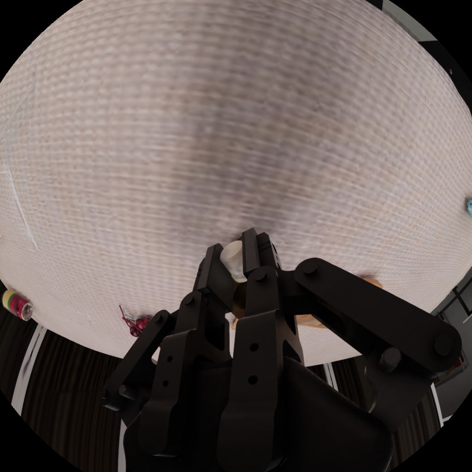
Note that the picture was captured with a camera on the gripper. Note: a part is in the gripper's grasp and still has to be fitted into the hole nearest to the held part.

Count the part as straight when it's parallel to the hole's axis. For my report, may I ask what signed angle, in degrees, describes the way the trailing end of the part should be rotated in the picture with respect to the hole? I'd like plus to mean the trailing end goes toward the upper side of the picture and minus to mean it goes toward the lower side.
-15°

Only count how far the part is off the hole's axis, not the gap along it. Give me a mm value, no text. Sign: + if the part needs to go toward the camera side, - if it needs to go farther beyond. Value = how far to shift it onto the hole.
-2.1

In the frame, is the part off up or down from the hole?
up

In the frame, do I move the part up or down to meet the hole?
down
